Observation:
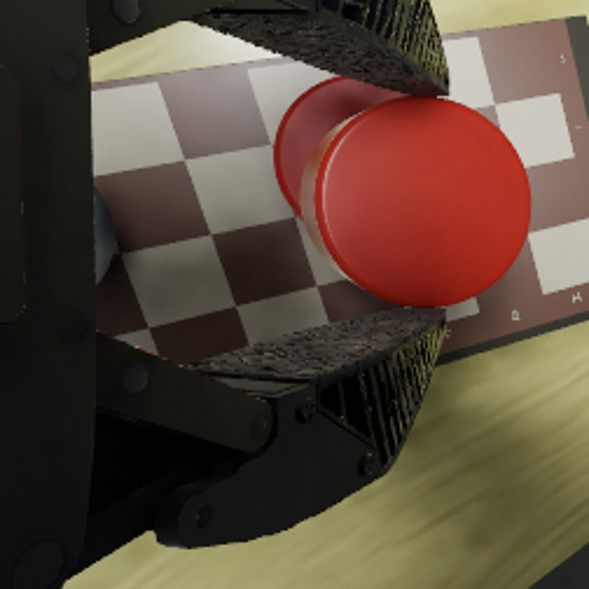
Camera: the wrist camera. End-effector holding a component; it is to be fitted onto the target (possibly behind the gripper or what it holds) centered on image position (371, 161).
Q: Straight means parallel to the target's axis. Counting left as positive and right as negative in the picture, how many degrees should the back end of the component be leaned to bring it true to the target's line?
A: 8°
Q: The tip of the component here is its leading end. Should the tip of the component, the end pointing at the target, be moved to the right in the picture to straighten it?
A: Yes
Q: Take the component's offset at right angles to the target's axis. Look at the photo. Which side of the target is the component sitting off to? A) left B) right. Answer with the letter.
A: B
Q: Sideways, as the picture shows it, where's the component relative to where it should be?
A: Too far right
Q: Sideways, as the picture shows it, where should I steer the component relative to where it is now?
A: Further left
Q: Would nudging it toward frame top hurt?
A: No
